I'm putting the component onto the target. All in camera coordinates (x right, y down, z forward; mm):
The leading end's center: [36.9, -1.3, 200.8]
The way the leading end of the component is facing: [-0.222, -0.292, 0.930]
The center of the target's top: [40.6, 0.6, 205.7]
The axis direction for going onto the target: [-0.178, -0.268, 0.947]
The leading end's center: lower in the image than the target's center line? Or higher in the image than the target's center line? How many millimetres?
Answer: Higher, 3 mm
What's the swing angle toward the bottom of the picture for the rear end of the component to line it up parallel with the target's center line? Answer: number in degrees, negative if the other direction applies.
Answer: -2
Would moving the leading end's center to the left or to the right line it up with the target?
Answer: Right
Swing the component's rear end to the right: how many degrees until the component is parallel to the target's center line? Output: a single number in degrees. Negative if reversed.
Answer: -3
